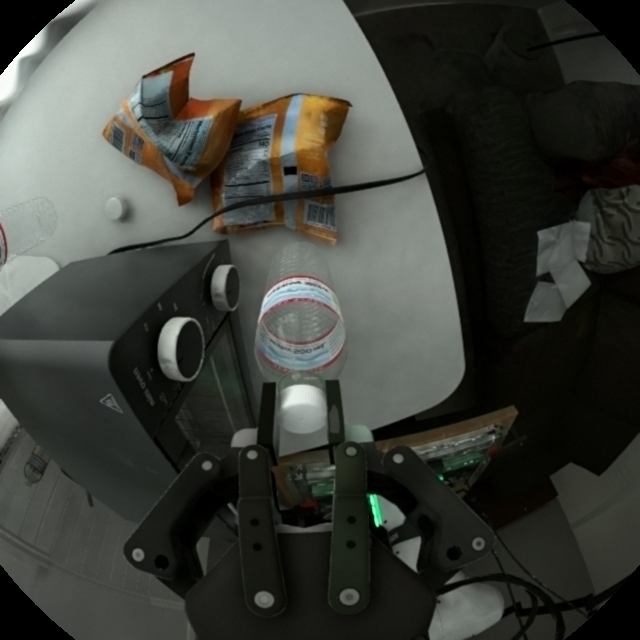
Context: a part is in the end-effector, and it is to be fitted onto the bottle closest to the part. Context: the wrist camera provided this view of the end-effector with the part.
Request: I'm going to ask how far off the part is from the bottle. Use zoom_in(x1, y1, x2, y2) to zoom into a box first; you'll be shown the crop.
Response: zoom_in(250, 340, 360, 450)
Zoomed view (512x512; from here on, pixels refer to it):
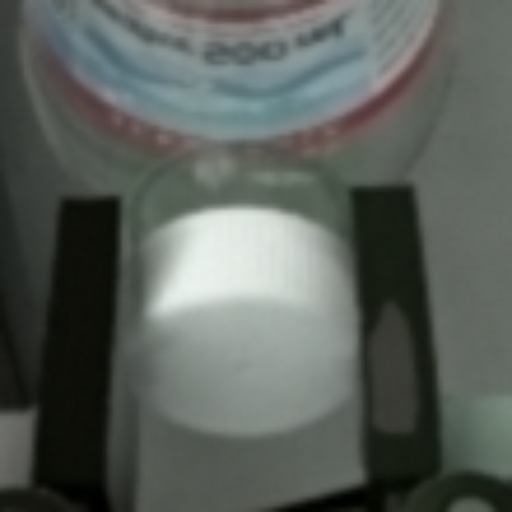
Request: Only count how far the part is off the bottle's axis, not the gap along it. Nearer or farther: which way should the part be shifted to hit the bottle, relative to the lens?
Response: Farther
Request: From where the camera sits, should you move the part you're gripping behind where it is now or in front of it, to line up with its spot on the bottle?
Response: Behind
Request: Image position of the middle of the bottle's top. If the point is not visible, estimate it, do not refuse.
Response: (240, 229)
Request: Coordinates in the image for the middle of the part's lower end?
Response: (242, 292)
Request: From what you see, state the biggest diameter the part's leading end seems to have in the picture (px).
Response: 243
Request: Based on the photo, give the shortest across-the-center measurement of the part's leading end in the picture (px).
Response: 156
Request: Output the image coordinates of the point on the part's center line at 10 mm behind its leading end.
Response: (243, 362)
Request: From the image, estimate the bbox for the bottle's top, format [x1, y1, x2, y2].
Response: [125, 145, 356, 303]
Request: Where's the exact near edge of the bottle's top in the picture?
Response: (239, 145)
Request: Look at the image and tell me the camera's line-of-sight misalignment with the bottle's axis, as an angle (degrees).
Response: 47
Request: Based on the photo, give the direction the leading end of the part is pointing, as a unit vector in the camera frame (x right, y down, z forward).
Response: [-0.05, -0.54, 0.84]
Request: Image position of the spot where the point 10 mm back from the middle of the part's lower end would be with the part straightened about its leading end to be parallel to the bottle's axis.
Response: (244, 362)
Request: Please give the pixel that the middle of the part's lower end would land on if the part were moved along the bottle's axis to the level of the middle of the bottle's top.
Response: (241, 210)
